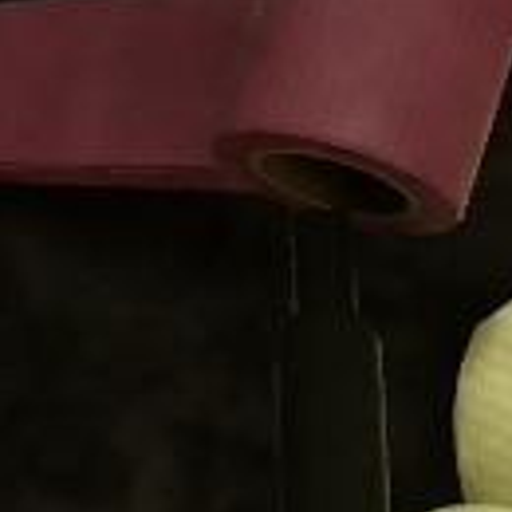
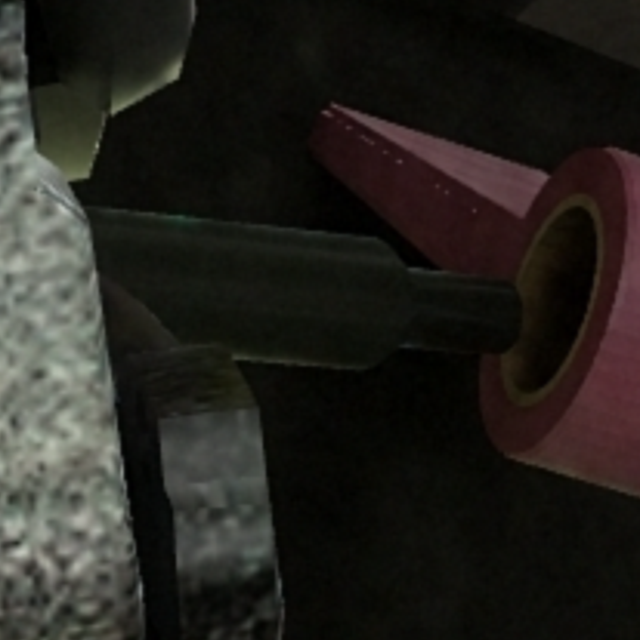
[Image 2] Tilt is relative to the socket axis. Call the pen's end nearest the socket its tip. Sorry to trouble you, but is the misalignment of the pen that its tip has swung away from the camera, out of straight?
Yes

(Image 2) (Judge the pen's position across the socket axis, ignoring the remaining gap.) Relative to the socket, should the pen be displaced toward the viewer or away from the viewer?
Toward the viewer

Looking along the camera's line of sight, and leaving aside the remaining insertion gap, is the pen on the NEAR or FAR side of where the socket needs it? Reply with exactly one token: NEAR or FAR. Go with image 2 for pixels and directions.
FAR

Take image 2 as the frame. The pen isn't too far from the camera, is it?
Yes, it is.

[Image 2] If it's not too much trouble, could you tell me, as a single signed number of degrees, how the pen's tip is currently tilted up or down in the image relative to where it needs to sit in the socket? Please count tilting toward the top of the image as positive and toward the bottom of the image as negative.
+8.7°

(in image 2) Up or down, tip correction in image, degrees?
Down 8.7°

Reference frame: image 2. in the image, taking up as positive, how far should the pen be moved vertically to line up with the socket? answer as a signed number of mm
+2.5 mm
